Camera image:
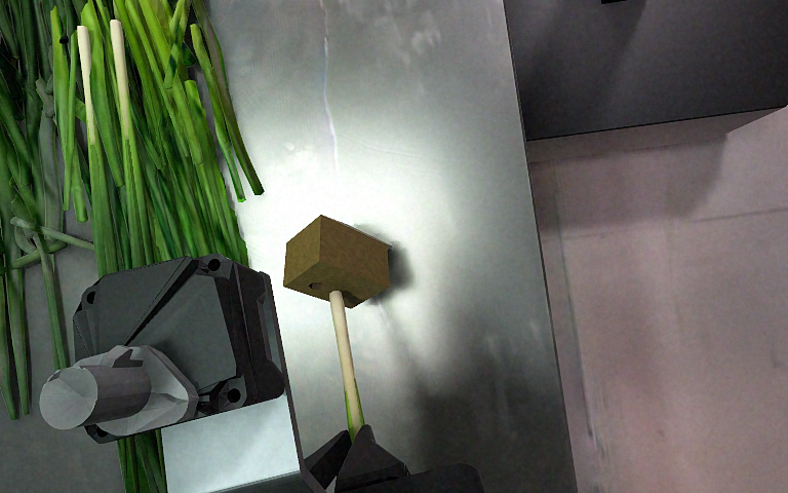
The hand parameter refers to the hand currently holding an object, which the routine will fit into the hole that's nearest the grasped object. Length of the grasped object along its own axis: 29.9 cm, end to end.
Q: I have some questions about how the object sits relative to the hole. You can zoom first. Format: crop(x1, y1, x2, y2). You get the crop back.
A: crop(290, 260, 400, 370)
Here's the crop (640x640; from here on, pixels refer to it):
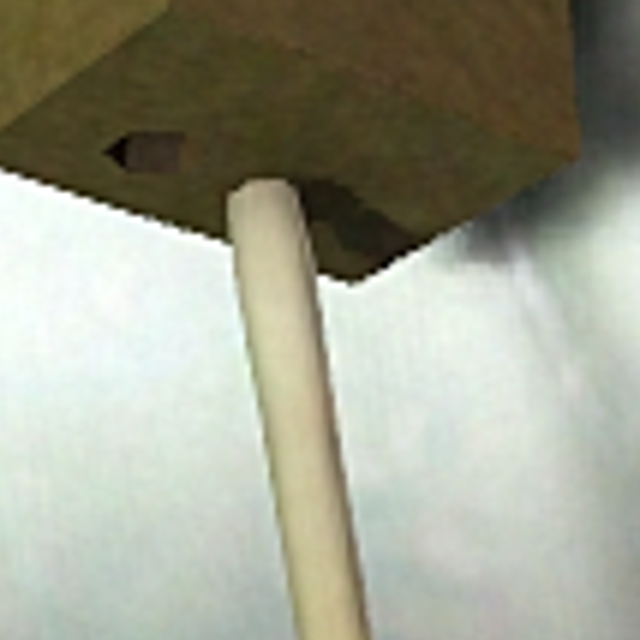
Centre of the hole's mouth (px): [155, 153]
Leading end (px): [259, 181]
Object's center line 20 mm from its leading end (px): [294, 393]
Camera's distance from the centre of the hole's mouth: 23.7 cm
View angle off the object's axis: 65.3°
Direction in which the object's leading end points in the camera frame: [-0.21, -0.85, 0.48]
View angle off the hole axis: 61.4°
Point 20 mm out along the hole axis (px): [148, 362]
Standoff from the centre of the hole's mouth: 3.0 mm
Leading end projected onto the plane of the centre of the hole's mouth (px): [260, 151]

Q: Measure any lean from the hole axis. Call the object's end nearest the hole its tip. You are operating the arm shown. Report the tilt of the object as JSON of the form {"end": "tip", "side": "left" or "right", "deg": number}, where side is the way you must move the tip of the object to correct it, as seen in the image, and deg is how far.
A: {"end": "tip", "side": "right", "deg": 9.1}

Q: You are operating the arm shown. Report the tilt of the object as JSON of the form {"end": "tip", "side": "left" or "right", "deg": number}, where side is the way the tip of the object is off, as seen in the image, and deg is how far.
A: {"end": "tip", "side": "left", "deg": 9.1}
